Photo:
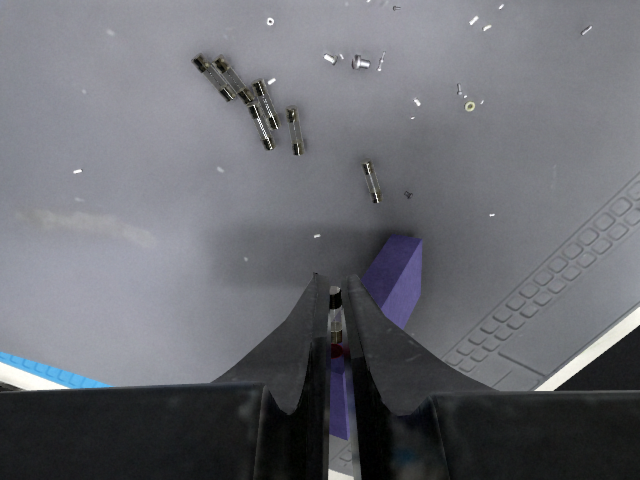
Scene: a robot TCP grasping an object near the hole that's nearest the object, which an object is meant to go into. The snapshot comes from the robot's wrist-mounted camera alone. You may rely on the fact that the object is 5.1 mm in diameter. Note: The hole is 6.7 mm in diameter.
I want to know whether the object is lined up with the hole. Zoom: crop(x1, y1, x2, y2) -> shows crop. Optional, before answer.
crop(270, 280, 390, 400)
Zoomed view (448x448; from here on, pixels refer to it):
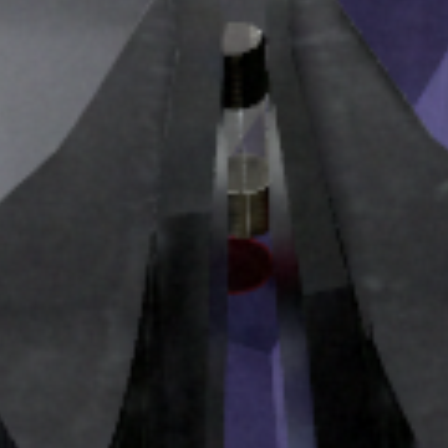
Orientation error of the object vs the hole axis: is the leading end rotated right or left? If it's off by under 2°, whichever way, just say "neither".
neither
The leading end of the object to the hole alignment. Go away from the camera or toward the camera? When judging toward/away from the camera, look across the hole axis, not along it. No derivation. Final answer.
Away
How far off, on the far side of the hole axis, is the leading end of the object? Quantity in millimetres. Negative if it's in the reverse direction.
-3
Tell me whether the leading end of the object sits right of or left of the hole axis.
Right
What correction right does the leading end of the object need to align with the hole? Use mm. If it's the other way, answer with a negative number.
-2
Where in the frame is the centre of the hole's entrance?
(233, 264)
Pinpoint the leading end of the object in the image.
(247, 221)
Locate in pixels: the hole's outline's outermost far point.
(231, 238)
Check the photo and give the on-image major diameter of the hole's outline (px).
75 px
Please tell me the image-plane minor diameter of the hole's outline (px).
53 px
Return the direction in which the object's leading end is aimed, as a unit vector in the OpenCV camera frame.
[0.08, 0.85, 0.51]
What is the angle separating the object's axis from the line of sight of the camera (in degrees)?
48°
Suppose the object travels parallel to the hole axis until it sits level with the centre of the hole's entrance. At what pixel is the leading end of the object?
(252, 288)
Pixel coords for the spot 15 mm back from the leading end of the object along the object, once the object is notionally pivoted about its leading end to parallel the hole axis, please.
(236, 82)
